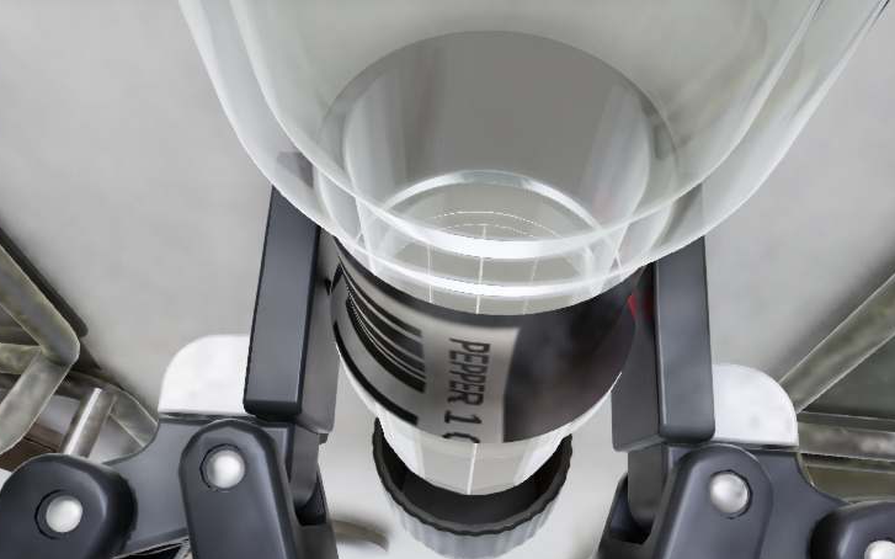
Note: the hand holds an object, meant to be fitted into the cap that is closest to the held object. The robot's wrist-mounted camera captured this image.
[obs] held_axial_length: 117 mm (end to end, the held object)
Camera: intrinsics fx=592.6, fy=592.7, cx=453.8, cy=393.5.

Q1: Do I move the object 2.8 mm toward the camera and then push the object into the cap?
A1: No. Tilt the object's tail end 6 deg away from the camera, pivoting on its leading end. Then make that move, and guide it straight in.
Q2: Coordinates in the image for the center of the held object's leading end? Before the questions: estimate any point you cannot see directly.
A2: (472, 408)
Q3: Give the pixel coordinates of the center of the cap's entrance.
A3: (472, 435)
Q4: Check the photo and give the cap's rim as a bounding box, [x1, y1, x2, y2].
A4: [381, 358, 561, 524]
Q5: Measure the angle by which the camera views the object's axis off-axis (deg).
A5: 22 deg
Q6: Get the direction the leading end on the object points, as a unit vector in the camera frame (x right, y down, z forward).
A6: [-0.01, 0.39, 0.92]
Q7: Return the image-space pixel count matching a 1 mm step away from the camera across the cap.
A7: 4.2
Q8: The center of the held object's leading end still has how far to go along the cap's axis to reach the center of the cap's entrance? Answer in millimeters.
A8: 7.4 mm
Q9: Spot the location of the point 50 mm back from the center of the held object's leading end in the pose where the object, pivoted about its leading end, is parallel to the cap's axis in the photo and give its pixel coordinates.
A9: (479, 235)
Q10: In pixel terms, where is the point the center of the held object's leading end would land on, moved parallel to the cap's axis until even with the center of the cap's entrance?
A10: (472, 423)
